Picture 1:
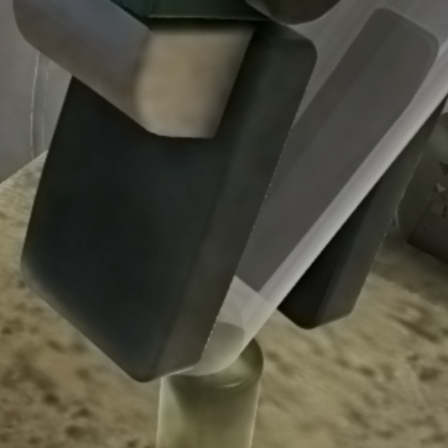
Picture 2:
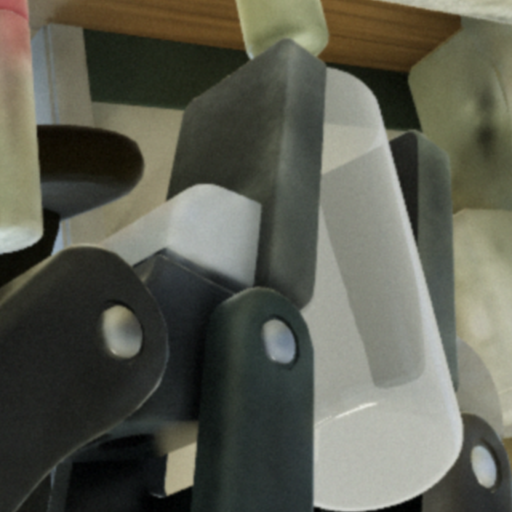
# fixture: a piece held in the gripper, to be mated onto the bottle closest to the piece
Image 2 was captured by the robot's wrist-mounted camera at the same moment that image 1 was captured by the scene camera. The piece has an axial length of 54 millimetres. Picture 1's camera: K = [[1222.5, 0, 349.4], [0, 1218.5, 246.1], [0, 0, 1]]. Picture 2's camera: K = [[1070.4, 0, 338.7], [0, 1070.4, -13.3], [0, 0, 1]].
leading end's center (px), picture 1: (162, 301)
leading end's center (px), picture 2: (307, 124)

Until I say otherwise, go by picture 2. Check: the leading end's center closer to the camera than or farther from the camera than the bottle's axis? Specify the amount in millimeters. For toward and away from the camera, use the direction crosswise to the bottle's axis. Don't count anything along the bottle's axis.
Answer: farther, 6 mm
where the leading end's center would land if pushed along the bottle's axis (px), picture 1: (159, 356)
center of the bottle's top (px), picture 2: (289, 49)
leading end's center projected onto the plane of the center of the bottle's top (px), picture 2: (294, 69)

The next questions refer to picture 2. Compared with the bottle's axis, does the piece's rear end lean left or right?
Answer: left

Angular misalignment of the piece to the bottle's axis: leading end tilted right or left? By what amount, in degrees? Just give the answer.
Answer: right, 2.0°
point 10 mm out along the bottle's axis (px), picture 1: (219, 295)
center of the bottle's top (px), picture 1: (214, 353)
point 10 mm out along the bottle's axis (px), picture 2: (303, 111)
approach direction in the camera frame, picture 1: [-0.13, 0.72, 0.68]
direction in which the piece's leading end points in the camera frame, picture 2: [-0.13, -0.53, 0.84]
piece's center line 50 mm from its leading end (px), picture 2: (359, 429)

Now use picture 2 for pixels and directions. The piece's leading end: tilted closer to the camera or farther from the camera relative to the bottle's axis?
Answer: farther

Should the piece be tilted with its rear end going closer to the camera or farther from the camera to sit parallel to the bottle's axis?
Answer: farther
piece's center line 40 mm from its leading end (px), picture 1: (356, 27)

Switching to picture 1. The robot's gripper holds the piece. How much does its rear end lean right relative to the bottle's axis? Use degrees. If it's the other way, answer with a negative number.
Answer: 25.4

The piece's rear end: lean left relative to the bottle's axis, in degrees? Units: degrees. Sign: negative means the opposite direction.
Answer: -25.4
